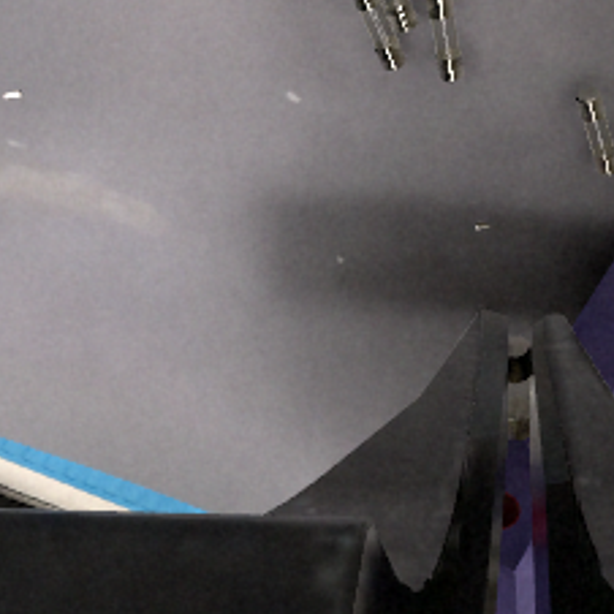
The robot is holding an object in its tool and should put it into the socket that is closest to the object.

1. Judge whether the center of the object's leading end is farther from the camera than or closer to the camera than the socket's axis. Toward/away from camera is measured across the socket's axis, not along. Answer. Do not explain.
Farther
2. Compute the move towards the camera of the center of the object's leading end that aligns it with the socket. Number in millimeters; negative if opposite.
5.1
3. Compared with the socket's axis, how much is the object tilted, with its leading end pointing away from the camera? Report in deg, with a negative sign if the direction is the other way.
0
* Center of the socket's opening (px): [498, 510]
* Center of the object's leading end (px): [517, 429]
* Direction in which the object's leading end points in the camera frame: [0.07, 0.81, 0.58]
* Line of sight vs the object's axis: 38°
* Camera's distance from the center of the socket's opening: 17.0 cm
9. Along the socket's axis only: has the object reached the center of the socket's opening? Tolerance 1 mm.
No
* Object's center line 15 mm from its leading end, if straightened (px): [514, 366]
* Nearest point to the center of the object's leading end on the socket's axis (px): [494, 457]
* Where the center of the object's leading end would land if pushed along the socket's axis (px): [519, 483]
